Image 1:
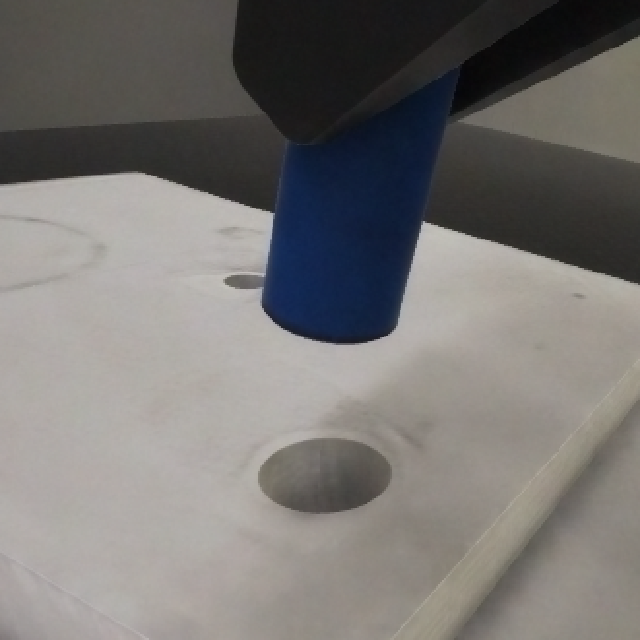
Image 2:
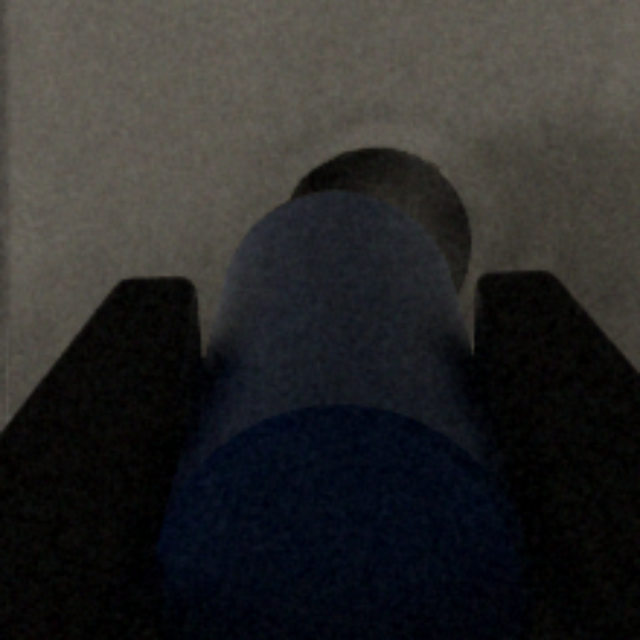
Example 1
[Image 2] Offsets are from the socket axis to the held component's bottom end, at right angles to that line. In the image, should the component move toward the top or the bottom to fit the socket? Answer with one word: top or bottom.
top
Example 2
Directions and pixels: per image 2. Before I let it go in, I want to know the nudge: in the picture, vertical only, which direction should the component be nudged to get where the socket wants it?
Up
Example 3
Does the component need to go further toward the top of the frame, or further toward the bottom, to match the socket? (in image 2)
Further toward the top
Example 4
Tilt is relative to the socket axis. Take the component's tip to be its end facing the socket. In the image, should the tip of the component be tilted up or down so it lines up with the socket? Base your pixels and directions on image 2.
down
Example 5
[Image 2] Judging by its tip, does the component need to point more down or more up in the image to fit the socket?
down
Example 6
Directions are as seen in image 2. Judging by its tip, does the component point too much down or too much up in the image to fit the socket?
up
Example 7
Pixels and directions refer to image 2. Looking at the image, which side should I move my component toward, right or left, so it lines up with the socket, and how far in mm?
Right, 3.2 mm
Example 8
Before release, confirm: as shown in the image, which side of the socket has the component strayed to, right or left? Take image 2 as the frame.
Left
